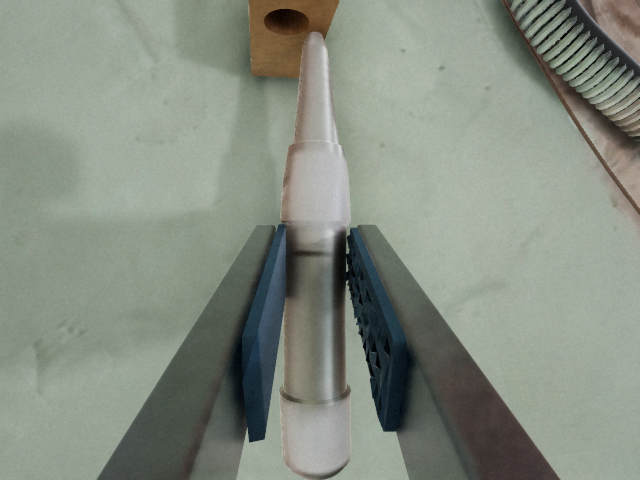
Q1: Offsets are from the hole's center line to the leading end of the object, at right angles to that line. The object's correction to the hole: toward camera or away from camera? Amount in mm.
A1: Toward camera, 4.5 mm.
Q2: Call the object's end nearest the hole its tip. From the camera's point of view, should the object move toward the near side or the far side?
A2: Toward the near side.
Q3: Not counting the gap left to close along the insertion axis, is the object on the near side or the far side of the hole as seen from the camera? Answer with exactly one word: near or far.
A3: far
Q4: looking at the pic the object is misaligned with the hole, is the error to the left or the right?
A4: to the right
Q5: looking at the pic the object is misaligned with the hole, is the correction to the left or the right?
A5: to the left
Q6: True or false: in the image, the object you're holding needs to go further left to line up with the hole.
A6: True
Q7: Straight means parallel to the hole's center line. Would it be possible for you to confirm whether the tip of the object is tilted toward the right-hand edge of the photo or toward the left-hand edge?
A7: It is tilted toward the right-hand edge.
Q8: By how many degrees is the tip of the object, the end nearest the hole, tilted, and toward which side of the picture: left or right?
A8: 2° to the right
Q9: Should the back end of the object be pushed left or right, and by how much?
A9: Right, 2°
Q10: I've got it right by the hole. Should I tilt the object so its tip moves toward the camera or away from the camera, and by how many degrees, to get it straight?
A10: Tip toward the camera, 6°
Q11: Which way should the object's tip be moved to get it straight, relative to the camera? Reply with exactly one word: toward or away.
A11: toward
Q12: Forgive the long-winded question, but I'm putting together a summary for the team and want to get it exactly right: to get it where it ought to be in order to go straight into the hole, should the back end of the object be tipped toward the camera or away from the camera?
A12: Away
